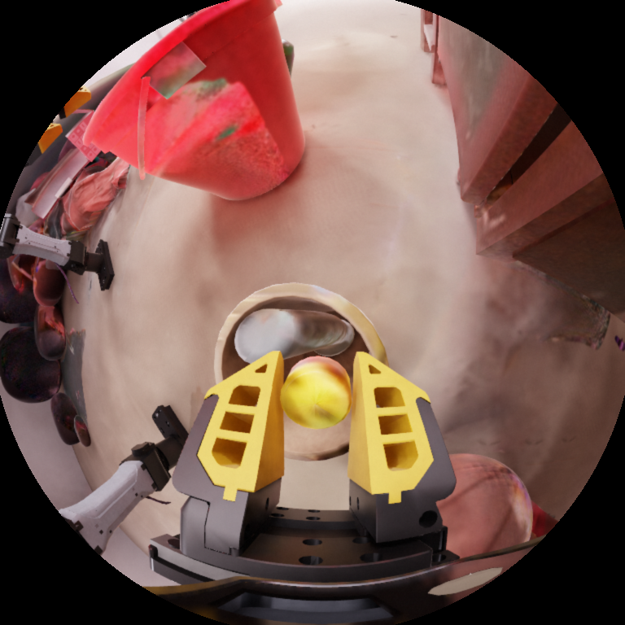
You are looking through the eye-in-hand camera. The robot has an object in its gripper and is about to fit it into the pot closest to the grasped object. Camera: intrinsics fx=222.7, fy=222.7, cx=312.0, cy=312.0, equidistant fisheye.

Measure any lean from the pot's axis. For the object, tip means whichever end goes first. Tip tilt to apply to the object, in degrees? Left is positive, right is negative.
-9.6°
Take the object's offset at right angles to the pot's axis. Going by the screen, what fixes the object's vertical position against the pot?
Bring it lower
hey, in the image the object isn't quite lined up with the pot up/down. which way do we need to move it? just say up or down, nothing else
down
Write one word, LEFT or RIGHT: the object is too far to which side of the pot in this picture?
RIGHT
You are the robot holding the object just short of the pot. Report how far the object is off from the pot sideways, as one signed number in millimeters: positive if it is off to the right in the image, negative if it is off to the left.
+27 mm
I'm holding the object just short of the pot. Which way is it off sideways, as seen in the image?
Right.
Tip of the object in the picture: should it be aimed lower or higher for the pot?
lower
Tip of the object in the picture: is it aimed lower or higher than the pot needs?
higher
